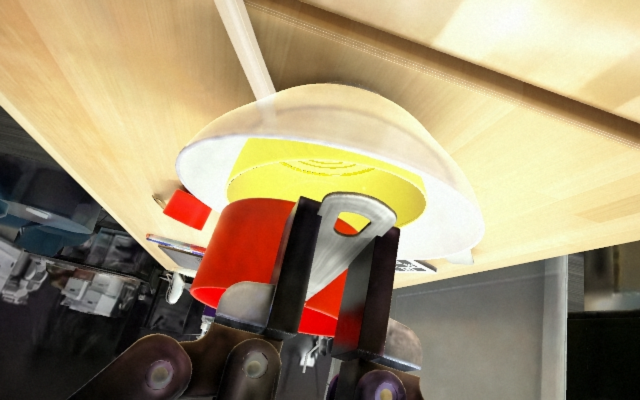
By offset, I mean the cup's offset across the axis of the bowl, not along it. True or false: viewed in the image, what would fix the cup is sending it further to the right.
True
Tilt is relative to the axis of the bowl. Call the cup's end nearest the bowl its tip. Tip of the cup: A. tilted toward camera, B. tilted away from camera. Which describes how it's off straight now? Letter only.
B
